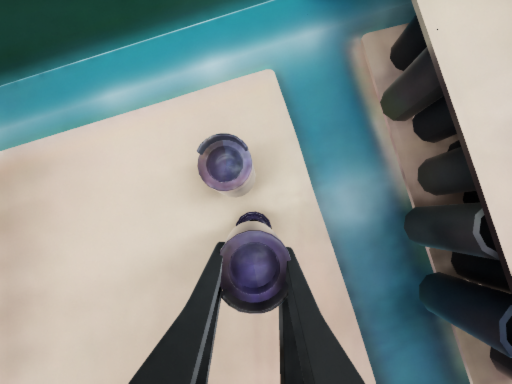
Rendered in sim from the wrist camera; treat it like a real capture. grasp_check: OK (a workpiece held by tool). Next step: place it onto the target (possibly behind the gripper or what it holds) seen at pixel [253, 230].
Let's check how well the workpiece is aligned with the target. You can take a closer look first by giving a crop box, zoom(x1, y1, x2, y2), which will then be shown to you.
zoom(220, 180, 320, 280)
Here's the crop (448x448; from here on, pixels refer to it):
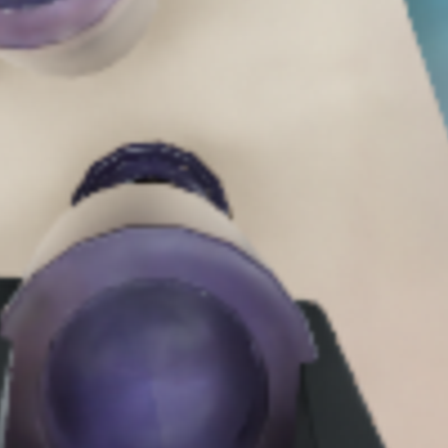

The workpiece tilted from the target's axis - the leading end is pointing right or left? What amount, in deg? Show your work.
Leading end at (143, 300)
30 mm back along its center line: (149, 359)
If it were straight, that would be at (126, 338)
The difference has a component of 23.6 px right
At about 9.88 px/mm, that's 23.6 / 9.88 = 2.4 mm
Its rear end leans asin(2.4 / 30) = 5° that way, so its leading end points left
Answer: 5° left

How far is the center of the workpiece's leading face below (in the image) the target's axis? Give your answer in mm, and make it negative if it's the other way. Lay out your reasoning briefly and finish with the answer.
Leading end at (143, 300), target at (148, 225)
Gap along the axis ≈ 19.7 mm
Pushed straight on, it lands at (151, 283)
Its miss has a component of 57.7 px toward the bottom of the picture
Scale that way ≈ 6.84 px/mm
Offset = 57.7 / 6.84 = 8.4 mm
Answer: 8.4

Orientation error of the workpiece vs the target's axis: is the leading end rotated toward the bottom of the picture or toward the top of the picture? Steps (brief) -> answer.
Leading end at (143, 300)
30 mm back along its center line: (149, 359)
If it were straight, that would be at (126, 338)
The difference has a component of 21.0 px toward the bottom of the picture
At about 10.13 px/mm, that's 21.0 / 10.13 = 2.1 mm
Its rear end leans asin(2.1 / 30) = 4° that way, so its leading end points toward the top of the picture
Answer: Up

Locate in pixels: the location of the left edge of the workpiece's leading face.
(24, 301)

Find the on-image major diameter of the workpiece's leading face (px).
238

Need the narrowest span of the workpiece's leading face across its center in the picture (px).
232

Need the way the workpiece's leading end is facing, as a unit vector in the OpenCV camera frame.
[-0.04, 0.03, 1.00]

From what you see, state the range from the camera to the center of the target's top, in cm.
15.9 cm

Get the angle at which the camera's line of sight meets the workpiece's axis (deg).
11
